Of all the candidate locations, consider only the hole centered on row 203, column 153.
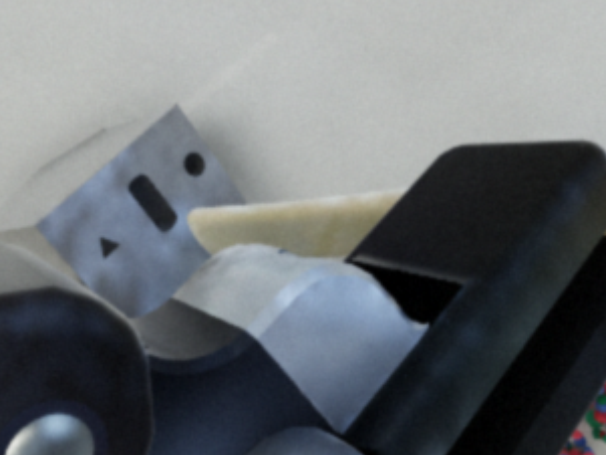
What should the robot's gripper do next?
Move the grasped object 8.1 mm up in the image and 5.4 mm away from the camera. Then slide it straight in.
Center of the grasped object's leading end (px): [200, 235]
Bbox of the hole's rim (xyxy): [128, 174, 177, 232]
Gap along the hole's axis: 25.7 mm
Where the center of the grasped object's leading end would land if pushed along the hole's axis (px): [137, 241]
